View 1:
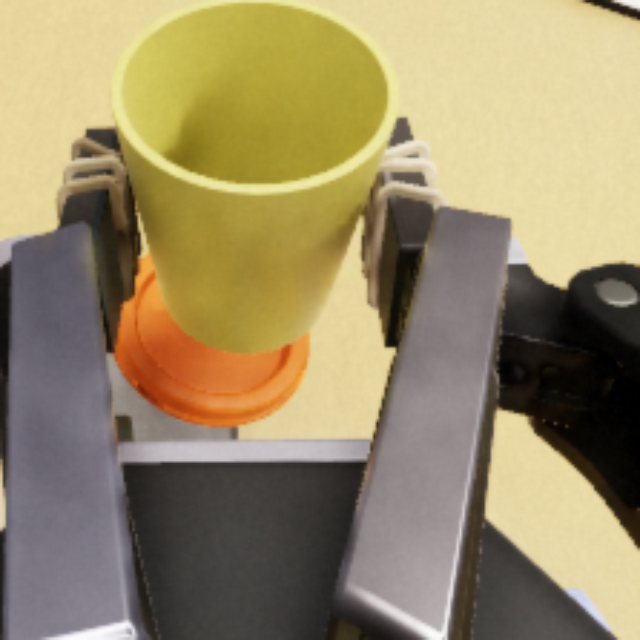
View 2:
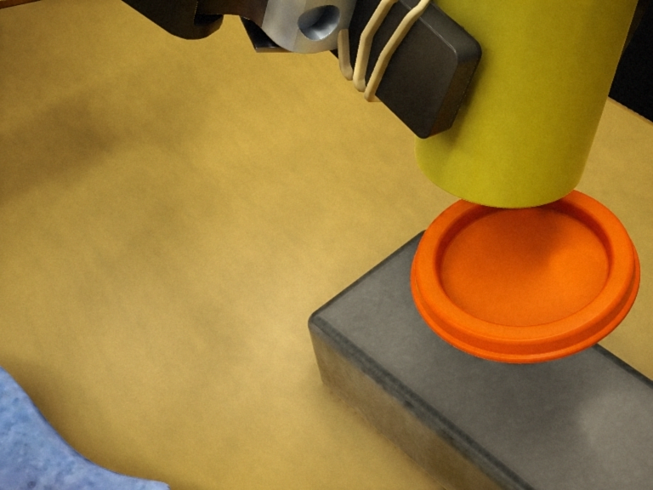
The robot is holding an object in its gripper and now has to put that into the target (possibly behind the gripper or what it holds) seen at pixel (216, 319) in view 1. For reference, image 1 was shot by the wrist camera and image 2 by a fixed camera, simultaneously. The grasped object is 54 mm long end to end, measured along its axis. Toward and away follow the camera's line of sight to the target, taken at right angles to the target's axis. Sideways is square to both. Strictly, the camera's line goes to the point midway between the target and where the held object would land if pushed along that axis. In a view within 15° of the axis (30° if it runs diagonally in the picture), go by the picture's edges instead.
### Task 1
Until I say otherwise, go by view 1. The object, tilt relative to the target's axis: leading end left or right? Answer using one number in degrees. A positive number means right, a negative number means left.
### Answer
13.6
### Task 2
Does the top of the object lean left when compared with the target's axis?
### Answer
yes
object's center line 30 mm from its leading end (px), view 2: (517, 36)
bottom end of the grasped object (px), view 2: (498, 160)
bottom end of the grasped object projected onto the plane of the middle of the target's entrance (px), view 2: (503, 243)
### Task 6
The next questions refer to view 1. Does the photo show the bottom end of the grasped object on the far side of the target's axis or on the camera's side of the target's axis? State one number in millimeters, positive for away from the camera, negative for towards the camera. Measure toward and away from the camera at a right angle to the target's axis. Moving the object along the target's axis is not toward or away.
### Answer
-5.7
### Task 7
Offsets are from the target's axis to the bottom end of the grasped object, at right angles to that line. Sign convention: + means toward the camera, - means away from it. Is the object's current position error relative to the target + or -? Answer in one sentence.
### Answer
The error is +.
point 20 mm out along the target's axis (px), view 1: (238, 274)
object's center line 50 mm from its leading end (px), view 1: (253, 102)
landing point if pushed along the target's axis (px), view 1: (214, 340)
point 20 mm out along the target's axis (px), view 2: (518, 194)
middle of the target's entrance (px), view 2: (522, 257)
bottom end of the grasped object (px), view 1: (244, 282)
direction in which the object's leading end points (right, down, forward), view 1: [-0.01, 0.55, 0.84]
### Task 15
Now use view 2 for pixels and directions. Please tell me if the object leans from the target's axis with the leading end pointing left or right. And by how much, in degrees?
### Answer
left, 10.8 deg
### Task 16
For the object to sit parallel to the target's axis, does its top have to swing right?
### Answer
no
